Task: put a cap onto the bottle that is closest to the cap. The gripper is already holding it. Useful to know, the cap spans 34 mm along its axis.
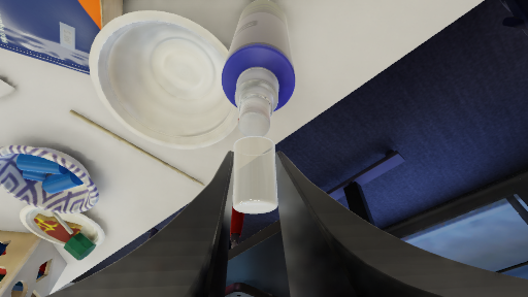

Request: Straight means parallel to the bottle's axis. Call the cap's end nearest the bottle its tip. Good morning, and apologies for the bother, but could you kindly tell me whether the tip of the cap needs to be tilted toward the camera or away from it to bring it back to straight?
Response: Away
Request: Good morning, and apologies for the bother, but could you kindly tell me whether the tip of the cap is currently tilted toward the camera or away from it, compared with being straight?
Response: Toward
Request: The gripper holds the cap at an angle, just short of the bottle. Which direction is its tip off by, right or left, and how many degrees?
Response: Left, 4.8 degrees
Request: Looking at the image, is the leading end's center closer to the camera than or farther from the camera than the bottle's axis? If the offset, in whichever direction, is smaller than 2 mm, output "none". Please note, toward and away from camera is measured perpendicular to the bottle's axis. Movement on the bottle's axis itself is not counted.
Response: Farther
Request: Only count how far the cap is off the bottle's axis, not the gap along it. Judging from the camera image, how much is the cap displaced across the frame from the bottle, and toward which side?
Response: 1 mm toward the right
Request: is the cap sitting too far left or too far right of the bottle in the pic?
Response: too far right
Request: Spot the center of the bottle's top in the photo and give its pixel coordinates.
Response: (254, 126)
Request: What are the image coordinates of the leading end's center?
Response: (254, 146)
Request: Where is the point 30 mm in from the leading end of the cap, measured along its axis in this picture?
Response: (255, 200)
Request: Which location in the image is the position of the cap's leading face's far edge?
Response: (252, 155)
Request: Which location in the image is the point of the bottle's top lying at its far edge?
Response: (253, 139)
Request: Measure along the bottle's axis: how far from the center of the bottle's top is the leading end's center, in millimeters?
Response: 6 mm
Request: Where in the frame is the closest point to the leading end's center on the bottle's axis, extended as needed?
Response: (253, 133)
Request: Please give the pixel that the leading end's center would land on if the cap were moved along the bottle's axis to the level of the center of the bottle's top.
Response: (254, 139)
